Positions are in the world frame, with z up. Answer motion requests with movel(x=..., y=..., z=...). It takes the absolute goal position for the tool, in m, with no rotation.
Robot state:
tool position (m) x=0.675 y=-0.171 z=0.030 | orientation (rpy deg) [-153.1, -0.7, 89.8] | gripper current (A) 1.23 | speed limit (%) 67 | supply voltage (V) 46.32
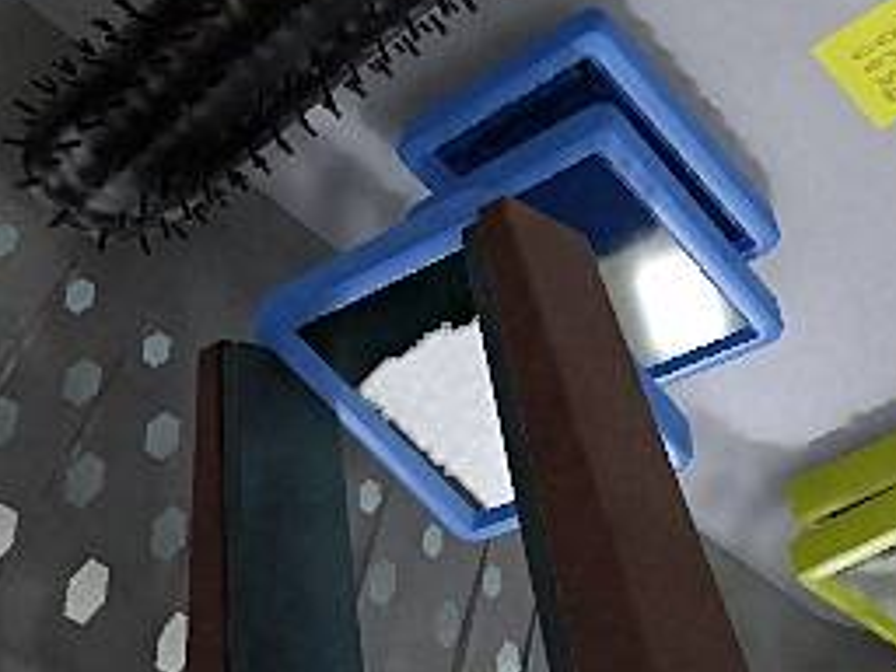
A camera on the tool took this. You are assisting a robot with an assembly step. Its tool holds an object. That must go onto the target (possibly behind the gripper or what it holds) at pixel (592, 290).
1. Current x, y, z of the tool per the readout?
x=0.675 y=-0.171 z=0.030
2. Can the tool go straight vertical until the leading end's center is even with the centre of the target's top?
movel(x=0.675, y=-0.171, z=0.013)
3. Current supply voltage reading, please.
46.32 V
